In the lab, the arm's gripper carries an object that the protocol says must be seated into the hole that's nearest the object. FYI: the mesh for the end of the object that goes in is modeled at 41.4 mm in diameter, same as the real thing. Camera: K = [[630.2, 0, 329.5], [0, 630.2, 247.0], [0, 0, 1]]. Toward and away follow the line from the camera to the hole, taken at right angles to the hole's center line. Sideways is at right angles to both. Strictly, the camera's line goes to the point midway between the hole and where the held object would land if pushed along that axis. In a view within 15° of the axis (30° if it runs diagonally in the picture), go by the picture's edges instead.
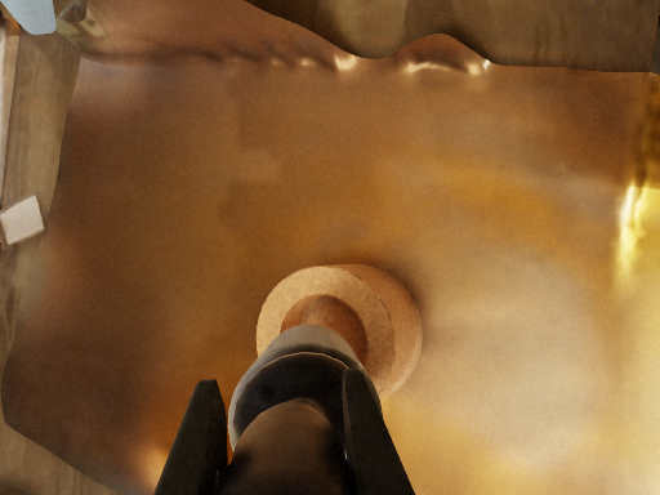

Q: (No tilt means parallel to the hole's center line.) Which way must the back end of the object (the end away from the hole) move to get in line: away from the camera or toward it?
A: Away from the camera
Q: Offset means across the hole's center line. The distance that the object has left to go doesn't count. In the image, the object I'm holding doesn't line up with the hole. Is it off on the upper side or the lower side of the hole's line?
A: lower
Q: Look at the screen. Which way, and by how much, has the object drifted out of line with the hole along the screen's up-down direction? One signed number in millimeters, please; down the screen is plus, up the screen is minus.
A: +10.6 mm
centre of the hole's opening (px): (322, 342)
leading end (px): (309, 373)
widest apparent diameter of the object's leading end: 101 px
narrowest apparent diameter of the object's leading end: 98 px
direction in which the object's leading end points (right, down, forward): [-0.05, 0.06, 1.00]
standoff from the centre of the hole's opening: 14.0 mm
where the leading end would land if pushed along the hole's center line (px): (323, 368)
